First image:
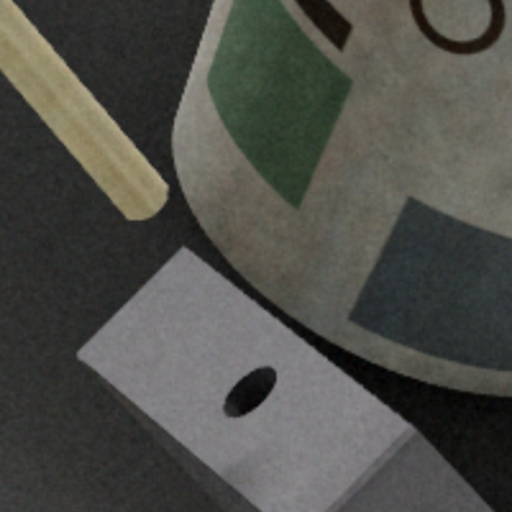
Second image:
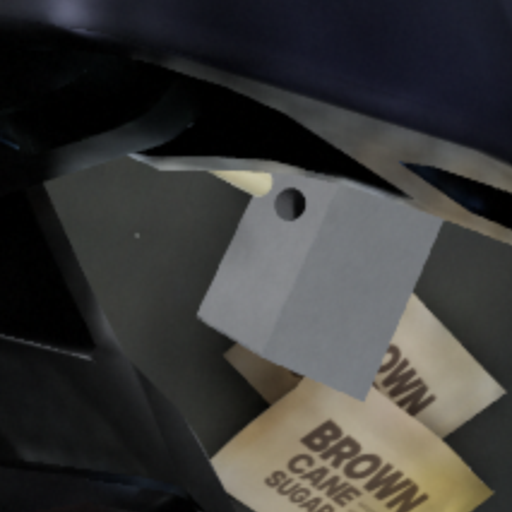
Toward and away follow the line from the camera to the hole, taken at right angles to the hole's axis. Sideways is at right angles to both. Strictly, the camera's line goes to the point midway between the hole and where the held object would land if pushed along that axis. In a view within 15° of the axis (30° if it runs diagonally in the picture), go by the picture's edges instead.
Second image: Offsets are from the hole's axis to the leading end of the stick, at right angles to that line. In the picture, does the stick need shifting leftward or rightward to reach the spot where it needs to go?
It needs shifting leftward.

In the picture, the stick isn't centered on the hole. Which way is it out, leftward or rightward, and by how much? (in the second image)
Rightward, 3.9 mm

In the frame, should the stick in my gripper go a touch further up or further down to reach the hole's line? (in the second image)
up

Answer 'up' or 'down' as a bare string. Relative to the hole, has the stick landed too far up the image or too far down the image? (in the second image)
down
